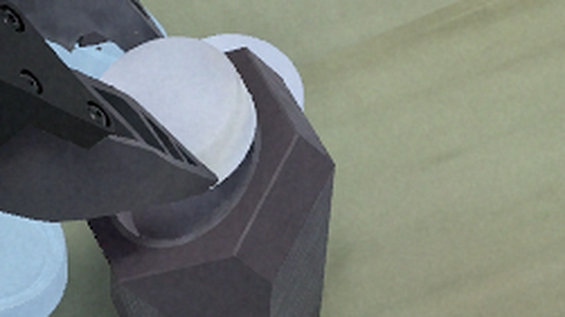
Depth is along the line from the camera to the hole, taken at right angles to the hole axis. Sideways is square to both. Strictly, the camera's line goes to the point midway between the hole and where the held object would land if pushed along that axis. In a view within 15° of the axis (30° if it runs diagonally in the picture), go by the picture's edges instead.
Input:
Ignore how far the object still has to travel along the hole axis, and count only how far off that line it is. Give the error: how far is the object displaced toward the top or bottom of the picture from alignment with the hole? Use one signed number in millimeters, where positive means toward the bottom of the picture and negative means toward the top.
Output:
-4.4 mm
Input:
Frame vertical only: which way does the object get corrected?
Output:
Toward the bottom
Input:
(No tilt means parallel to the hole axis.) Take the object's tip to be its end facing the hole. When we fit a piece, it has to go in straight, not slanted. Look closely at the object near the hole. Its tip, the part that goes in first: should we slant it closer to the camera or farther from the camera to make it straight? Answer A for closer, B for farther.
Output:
A
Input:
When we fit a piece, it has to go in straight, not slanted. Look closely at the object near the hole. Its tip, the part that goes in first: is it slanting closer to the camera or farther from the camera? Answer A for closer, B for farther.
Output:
B
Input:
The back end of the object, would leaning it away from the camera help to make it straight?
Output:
Yes
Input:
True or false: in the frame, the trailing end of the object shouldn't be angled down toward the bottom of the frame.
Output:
False
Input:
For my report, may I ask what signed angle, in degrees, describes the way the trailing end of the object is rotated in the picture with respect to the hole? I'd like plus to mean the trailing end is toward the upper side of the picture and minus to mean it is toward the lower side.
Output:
+13°
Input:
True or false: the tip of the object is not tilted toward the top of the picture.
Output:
True
